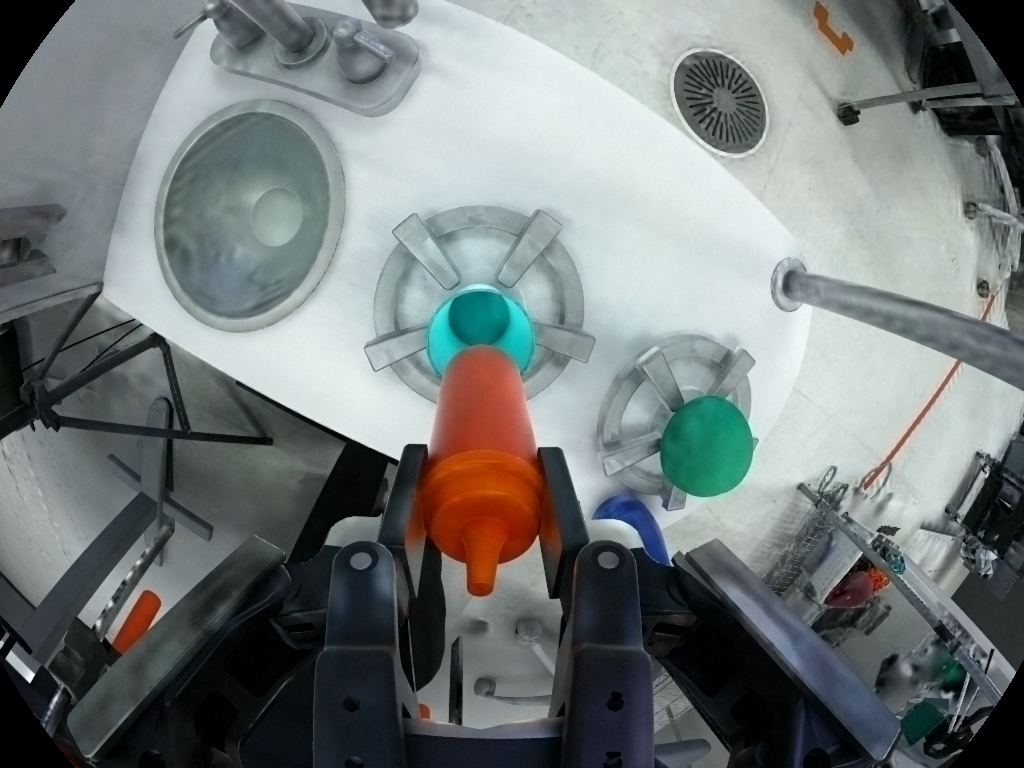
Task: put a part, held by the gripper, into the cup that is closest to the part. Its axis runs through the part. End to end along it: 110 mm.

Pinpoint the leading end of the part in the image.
(481, 381)

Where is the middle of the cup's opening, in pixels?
(480, 343)

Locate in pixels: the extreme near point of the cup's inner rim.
(477, 291)

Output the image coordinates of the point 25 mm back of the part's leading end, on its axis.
(483, 403)

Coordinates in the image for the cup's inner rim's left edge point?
(428, 347)

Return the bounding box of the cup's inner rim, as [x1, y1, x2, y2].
[429, 291, 532, 391]

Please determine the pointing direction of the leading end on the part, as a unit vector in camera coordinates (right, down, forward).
[-0.10, -0.35, 0.93]

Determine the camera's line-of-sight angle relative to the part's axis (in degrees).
20.5°

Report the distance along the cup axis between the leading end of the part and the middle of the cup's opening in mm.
Unclear when looking along the axis: about 0 to 13 mm. A look from the side would settle it.

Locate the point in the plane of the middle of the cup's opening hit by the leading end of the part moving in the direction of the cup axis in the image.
(481, 379)

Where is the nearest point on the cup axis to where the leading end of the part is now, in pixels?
(480, 344)

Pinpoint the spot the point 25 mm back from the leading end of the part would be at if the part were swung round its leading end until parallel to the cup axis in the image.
(482, 403)

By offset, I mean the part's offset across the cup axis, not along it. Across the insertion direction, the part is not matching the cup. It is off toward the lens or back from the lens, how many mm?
Back from the lens, 16.9 mm.

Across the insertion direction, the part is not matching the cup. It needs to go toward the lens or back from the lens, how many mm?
Toward the lens, 16.9 mm.

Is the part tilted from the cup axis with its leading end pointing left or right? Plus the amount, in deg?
Left, 0.5°

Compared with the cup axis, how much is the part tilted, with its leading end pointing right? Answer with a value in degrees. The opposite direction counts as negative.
-0.5
